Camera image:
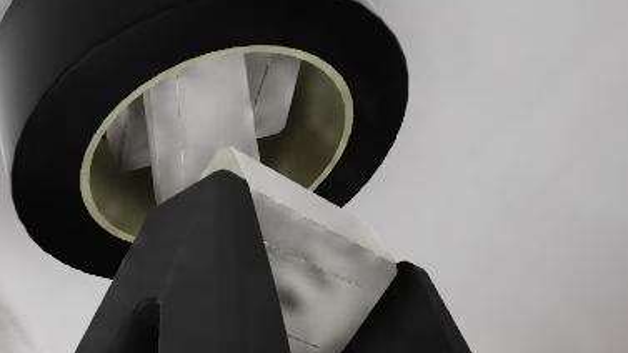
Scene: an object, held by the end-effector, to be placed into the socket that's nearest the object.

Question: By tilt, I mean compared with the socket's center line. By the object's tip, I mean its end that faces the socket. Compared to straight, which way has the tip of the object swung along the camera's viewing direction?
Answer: Away from the camera

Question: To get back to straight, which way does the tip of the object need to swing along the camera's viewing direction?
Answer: Toward the camera

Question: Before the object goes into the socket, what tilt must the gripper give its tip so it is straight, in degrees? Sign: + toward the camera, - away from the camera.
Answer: +15°
